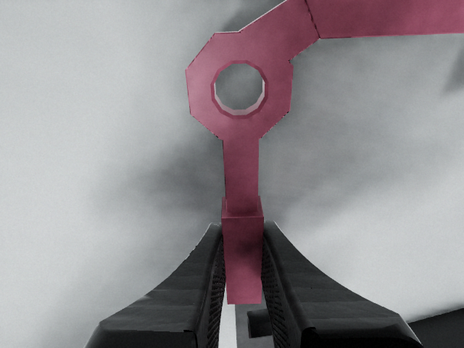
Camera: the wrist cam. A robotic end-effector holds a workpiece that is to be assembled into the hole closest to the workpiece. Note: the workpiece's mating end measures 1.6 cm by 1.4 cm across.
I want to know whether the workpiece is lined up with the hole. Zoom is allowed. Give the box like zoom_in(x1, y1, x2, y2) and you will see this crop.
zoom_in(130, 148, 330, 348)
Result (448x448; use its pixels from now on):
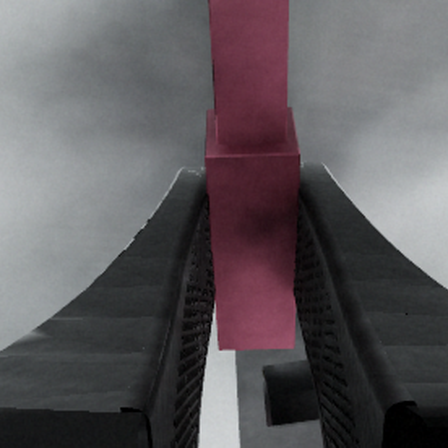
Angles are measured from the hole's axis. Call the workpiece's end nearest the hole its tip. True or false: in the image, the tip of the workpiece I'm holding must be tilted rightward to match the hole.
True
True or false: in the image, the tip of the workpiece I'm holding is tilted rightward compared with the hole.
False
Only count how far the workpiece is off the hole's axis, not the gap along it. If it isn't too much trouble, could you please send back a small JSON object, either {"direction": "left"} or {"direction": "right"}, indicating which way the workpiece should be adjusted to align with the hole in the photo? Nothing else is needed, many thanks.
{"direction": "right"}
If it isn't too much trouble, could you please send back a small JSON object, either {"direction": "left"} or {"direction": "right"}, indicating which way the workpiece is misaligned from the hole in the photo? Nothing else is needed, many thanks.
{"direction": "left"}
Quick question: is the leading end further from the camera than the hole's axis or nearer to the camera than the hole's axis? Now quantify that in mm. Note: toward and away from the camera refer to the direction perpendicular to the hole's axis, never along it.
Further, 1 mm
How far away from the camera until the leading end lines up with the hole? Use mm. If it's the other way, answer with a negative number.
-1
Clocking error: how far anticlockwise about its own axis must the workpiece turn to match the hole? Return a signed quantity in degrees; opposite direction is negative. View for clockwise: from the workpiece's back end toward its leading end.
2
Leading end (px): (255,320)
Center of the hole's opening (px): (298,390)
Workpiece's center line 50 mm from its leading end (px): (251,138)
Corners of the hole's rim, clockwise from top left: (261,366), (326,356), (338,416), (266,426)
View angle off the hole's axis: 30°
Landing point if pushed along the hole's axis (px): (273,391)
